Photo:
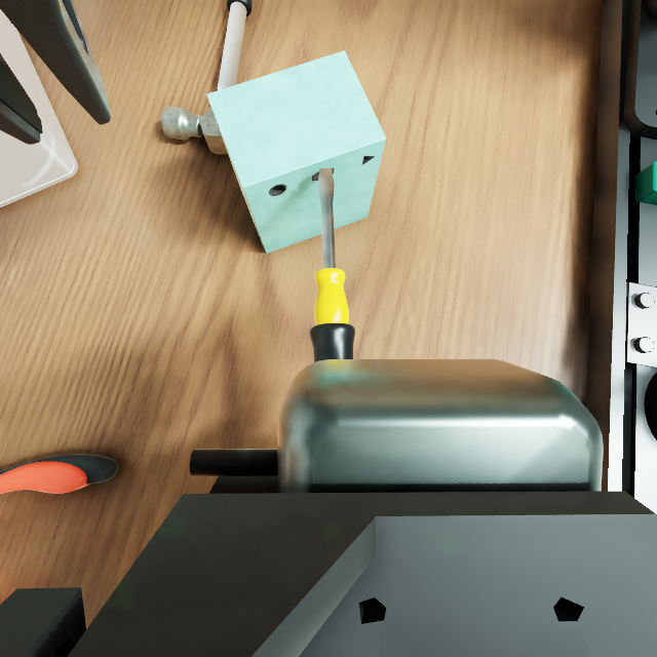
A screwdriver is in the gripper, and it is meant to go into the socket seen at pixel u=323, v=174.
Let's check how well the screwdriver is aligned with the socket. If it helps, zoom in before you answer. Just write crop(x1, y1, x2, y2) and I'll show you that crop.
crop(250, 100, 400, 250)
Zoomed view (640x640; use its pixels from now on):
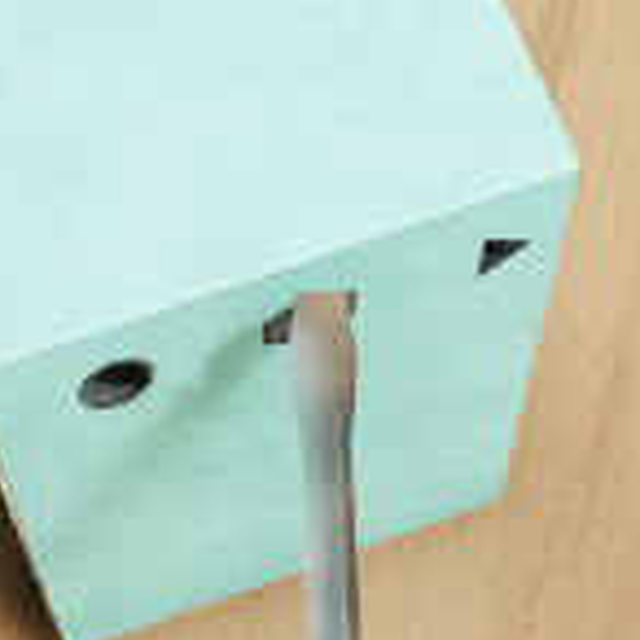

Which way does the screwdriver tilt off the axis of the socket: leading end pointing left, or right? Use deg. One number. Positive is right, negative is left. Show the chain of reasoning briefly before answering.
Leading end at [320, 294]
30 mm back along its center line: [331, 576]
If it were straight, that would be at [434, 555]
The difference has a component of 103.0 px left
At about 10.5 px/mm, that's 103.0 / 10.5 = 9.8 mm
Its back end leans asin(9.8 / 30) = 19° that way, so its leading end points right
So: 19

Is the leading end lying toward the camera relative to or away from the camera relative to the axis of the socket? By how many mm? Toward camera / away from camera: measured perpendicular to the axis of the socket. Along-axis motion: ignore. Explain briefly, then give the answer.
Leading end at [320, 294], socket at [309, 318]
Gap along the axis ≈ 3.8 mm
Pushed straight in, it lands at [306, 262]
Its miss has a component of 51.7 px toward the camera
Scale that way ≈ 5.27 px/mm
Offset = 51.7 / 5.27 = 9.8 mm
So: toward, 9.8 mm

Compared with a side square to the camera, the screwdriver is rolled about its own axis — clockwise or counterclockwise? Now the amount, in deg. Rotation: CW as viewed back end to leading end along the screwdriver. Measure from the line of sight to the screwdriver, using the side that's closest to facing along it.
Can't tell exactly from this view: somewhere between 7° clockwise and 23° counterclockwise. A closer look or another angle would help.

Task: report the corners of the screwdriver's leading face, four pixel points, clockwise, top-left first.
[292, 291], [347, 290], [347, 296], [292, 298]

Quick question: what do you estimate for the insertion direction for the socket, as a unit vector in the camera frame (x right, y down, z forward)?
[-0.37, -0.91, 0.18]

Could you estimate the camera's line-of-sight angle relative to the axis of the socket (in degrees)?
60°

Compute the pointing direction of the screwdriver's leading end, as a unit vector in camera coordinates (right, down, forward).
[-0.04, -0.98, 0.18]

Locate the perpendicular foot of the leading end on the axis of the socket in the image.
[322, 348]
